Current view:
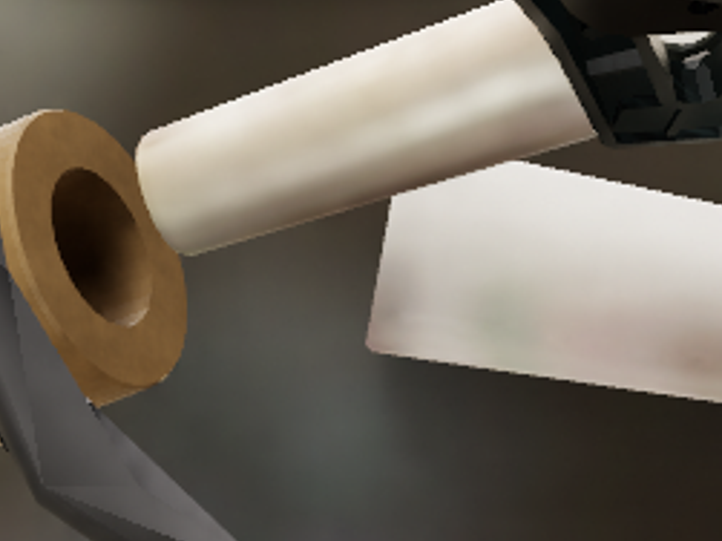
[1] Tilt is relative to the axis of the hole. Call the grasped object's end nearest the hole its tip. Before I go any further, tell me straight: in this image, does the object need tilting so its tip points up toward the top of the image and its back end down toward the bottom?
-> No
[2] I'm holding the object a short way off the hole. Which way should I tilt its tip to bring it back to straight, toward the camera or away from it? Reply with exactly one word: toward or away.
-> away
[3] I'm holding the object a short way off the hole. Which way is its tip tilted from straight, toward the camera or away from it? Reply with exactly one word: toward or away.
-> toward
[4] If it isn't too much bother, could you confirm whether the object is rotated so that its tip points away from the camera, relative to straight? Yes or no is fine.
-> No
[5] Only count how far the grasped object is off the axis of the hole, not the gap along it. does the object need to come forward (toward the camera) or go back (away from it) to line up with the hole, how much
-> forward, 3.5 mm
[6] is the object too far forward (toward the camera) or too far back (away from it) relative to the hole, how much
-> too far back, 3.5 mm
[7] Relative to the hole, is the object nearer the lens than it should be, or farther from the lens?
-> Farther
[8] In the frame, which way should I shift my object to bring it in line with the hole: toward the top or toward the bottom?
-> bottom
